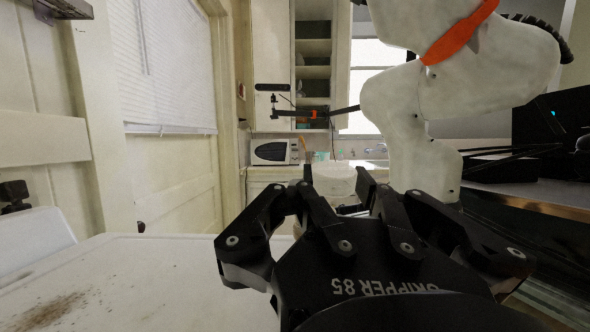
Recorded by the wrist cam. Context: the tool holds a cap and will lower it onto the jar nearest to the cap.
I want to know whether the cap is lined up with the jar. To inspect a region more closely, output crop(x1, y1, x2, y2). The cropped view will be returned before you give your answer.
crop(240, 100, 380, 240)
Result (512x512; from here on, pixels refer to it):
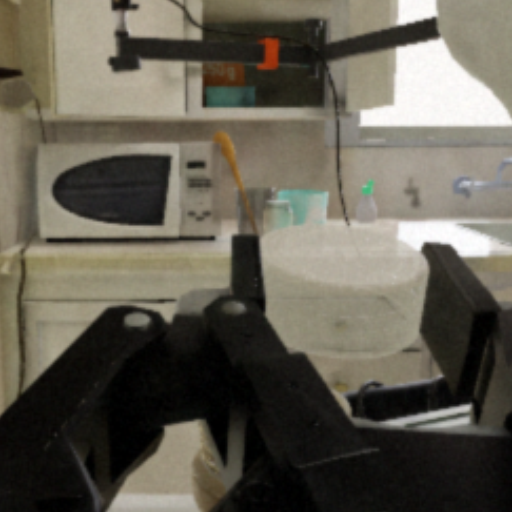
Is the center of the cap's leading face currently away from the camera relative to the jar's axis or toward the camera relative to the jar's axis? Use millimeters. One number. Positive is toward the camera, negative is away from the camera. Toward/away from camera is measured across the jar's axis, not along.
-6.2
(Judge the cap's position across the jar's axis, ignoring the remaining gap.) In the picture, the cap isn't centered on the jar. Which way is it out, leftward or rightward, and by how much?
Rightward, 15.1 mm
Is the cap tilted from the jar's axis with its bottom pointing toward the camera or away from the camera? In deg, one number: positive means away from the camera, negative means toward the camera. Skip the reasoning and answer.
13
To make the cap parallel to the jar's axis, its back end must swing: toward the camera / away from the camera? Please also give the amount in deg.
Away, 13°
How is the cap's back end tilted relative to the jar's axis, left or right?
Right
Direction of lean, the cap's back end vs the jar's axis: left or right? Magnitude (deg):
Right, 5°
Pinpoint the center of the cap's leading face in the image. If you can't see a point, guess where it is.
[332, 315]
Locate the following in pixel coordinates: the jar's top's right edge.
[351, 405]
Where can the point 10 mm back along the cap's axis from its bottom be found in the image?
[336, 280]
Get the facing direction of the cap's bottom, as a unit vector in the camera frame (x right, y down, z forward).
[-0.03, 0.93, 0.36]
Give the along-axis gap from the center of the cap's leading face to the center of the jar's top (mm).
22.3 mm
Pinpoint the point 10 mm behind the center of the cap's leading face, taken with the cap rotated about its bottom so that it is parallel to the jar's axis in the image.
[332, 277]
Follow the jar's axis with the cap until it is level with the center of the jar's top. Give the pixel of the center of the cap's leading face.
[331, 395]
